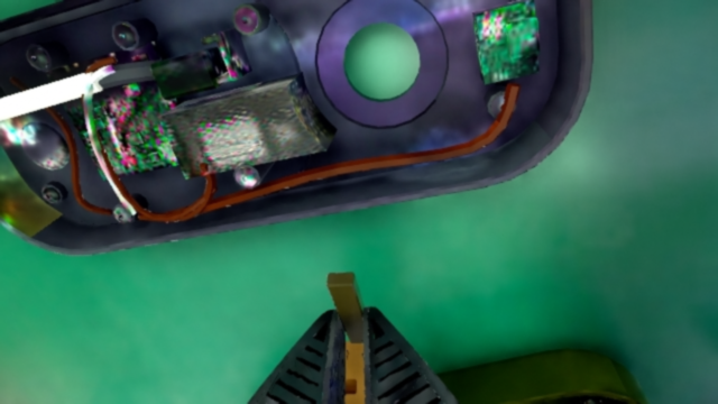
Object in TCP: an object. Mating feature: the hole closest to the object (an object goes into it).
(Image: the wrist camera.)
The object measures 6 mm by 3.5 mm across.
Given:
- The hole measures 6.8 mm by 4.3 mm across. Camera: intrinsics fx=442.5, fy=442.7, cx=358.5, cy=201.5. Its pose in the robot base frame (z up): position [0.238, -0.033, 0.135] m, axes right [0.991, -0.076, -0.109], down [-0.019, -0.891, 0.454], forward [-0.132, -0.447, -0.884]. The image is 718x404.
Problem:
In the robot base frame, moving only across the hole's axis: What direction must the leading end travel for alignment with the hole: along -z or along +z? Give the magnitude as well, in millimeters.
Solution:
6.9 mm +z
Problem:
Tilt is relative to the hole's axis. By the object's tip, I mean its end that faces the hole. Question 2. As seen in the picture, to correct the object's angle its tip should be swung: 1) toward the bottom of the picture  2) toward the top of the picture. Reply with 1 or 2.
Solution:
2
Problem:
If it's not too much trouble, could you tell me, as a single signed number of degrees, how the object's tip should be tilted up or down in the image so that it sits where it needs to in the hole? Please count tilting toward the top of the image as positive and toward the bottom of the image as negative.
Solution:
+7°
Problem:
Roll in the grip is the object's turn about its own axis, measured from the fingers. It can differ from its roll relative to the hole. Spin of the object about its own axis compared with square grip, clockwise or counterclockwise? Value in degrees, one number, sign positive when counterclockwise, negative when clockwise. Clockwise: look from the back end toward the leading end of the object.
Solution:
-3
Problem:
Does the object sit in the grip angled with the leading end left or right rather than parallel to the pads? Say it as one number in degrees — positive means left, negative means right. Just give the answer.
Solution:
-1
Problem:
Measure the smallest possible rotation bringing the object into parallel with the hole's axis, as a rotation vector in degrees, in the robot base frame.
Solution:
[7, 1, -2]
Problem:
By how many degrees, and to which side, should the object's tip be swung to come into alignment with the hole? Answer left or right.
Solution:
2 degrees, left
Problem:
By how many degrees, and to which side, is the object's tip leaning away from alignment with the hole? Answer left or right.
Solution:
2 degrees, right
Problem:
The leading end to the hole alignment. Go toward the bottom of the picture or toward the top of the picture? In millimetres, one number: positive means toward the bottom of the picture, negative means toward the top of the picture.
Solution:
7.5
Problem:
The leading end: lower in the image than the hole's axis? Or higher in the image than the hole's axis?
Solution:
Higher
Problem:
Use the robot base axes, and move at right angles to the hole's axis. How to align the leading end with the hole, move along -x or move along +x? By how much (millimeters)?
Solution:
7.1 mm -x
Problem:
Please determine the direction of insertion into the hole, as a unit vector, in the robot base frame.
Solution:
[0.00, -0.87, -0.49]
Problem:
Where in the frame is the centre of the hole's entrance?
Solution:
[345, 386]
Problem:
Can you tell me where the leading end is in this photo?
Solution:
[361, 337]
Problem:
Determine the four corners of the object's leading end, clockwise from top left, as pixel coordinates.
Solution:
[350, 331], [372, 330], [372, 343], [349, 344]
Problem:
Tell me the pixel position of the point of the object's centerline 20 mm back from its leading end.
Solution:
[348, 300]
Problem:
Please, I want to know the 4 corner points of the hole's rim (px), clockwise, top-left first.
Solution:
[334, 379], [356, 378], [356, 394], [333, 394]
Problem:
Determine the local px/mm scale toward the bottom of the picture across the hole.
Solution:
3.5
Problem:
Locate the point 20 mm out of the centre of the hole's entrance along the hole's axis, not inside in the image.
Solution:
[334, 370]
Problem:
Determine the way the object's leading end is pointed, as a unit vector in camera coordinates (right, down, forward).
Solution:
[0.16, 0.65, 0.74]
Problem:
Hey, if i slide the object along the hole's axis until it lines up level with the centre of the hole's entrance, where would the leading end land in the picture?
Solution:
[370, 360]
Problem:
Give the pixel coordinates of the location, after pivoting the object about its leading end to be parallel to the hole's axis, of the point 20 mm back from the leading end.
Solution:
[351, 311]
